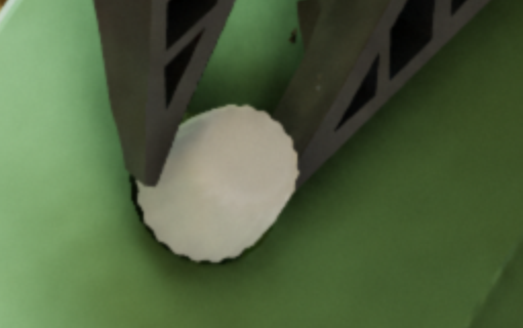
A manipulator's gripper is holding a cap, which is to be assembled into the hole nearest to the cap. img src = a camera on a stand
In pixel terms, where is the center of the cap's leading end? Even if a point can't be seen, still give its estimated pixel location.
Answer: (203, 194)

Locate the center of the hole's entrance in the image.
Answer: (205, 188)

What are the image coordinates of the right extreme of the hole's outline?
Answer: (280, 195)

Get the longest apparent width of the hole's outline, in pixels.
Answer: 158 px

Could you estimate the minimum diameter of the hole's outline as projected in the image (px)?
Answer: 141 px

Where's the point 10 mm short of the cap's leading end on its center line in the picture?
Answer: (235, 167)

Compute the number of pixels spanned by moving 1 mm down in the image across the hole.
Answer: 8.7

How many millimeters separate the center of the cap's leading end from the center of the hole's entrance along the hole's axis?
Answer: 2 mm

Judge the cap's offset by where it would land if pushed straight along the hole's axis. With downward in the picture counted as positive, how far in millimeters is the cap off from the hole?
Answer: +1 mm

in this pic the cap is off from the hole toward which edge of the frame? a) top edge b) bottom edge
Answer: b

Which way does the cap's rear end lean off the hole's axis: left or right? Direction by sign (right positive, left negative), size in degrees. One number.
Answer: 0.0

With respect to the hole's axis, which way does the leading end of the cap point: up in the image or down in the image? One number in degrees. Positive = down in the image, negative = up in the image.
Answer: -0.9

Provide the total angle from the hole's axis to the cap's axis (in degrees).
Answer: 0.9°
